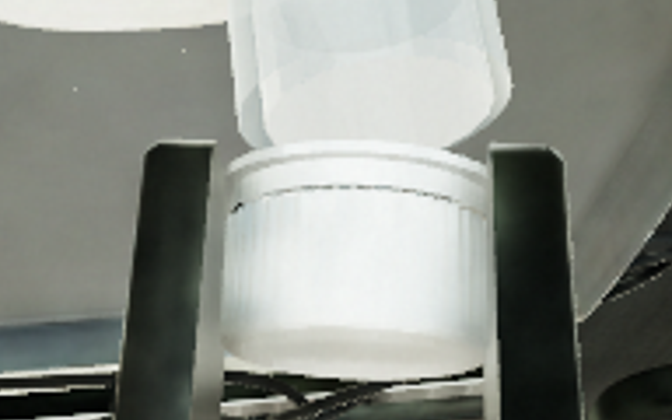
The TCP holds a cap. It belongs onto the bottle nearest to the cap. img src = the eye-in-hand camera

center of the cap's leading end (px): (361, 182)
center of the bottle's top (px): (380, 115)
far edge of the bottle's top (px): (387, 165)
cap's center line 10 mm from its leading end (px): (358, 286)
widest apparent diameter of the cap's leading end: 285 px
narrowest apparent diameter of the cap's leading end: 88 px
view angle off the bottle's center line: 62.8°
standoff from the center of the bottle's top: 5.2 mm
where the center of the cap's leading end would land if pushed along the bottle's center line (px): (354, 134)

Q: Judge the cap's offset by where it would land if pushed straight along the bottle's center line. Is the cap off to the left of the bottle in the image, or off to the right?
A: It's off to the left.

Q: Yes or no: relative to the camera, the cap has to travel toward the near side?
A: Yes

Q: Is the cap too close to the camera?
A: No.

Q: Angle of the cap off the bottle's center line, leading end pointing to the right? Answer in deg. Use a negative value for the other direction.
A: 10.4

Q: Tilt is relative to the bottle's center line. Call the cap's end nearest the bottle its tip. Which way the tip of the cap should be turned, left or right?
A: It should be turned to the left.

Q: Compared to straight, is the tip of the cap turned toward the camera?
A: Yes

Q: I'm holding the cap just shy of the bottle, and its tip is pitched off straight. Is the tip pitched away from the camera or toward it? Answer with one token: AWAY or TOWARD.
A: TOWARD
